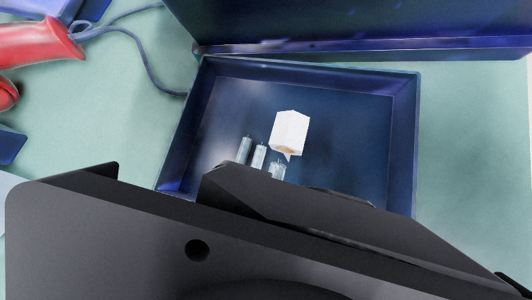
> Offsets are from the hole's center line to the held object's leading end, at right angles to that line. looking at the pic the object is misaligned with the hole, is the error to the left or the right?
to the left
